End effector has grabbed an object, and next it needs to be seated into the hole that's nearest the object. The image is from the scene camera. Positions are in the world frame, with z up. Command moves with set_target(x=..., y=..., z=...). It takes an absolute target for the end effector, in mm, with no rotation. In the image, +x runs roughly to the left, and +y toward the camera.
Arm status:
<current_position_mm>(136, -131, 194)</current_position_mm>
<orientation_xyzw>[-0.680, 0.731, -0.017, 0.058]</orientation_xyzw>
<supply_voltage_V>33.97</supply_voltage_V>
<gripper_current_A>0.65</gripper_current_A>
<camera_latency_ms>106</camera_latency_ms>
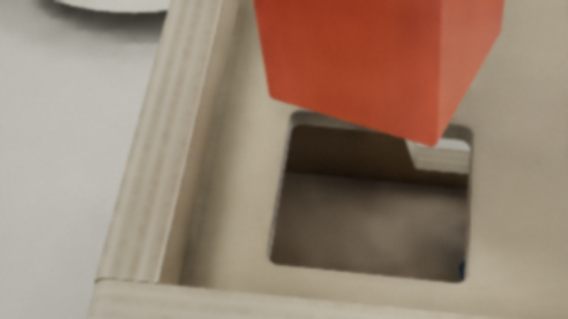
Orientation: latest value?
[-0.680, 0.731, -0.017, 0.058]

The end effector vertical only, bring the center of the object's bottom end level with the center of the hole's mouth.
set_target(x=136, y=-131, z=169)
